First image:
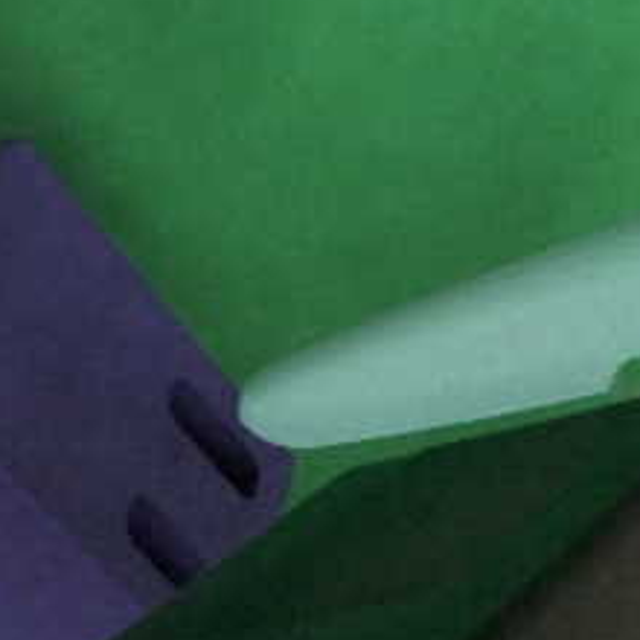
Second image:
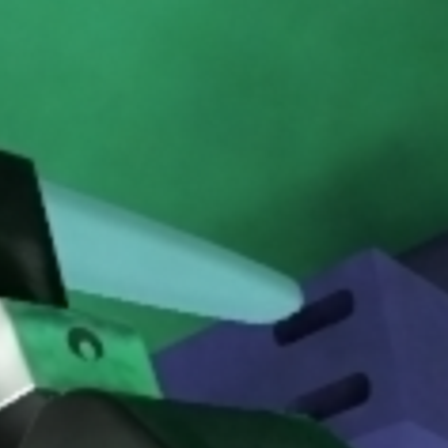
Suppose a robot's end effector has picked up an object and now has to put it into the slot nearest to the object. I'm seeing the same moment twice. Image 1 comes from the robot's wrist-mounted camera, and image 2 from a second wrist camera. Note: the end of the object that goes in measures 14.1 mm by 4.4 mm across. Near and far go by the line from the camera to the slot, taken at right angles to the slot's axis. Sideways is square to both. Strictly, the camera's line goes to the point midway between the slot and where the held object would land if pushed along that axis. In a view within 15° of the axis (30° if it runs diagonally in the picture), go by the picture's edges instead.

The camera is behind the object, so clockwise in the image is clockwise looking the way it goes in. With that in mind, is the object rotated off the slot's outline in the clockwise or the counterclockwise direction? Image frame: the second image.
It's rotated off in the counterclockwise direction.
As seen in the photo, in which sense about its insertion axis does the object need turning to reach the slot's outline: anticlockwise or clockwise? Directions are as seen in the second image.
clockwise
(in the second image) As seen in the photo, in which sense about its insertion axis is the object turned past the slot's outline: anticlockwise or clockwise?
anticlockwise
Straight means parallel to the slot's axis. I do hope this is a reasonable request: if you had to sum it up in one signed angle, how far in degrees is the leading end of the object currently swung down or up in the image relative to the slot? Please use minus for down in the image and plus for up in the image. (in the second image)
+9°
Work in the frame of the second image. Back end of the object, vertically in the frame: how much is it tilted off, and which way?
9°, down
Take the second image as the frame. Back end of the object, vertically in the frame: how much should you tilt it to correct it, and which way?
9°, up
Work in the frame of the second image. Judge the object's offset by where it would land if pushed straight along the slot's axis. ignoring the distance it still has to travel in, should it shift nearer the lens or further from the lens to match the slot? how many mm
nearer the lens, 0.8 mm
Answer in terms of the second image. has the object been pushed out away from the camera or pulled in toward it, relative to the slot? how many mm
pushed out away from the camera, 0.8 mm
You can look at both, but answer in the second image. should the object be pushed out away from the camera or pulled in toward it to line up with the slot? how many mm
pulled in toward the camera, 0.8 mm
